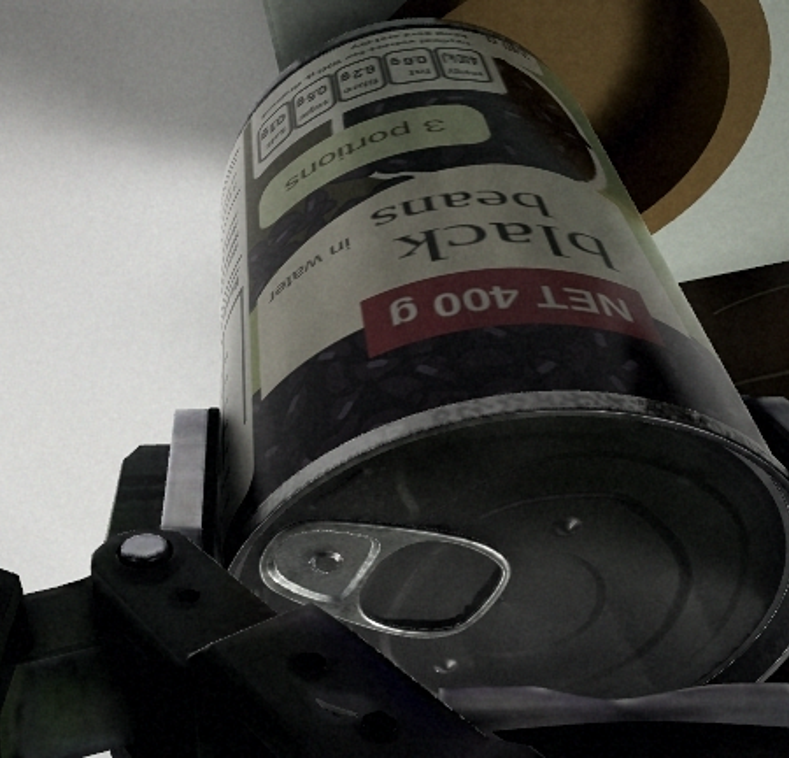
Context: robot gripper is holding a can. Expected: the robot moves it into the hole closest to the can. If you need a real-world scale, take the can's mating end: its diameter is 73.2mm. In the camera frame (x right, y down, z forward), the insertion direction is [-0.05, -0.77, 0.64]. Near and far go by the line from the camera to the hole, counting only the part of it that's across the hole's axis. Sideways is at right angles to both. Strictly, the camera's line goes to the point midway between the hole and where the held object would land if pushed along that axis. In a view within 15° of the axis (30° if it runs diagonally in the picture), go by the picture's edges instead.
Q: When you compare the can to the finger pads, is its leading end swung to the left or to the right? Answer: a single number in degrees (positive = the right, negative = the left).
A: 0
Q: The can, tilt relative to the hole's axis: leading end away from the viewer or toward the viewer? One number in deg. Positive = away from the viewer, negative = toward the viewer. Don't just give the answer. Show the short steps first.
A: If it were straight, the can would be seen about 42° from end-on
It's seen about 32° from end-on
Its tail end leans 42 - 32 = 10° toward the viewer, so its leading end points away from the viewer
So: 10
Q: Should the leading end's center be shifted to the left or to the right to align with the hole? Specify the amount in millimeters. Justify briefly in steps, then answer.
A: Leading end at [402, 191], hole at [543, 130]
Gap along the axis ≈ 15.9 mm
Pushed straight in, it lands at [389, 142]
Its miss has a component of 149.7 px to the left
Scale that way ≈ 4.95 px/mm
Offset = 149.7 / 4.95 = 30.2 mm
So: right, 30.2 mm
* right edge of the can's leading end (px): [580, 126]
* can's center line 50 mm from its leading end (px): [440, 347]
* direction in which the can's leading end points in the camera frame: [0.00, -0.65, 0.76]
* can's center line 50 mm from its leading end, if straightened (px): [448, 382]
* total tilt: 10 degrees
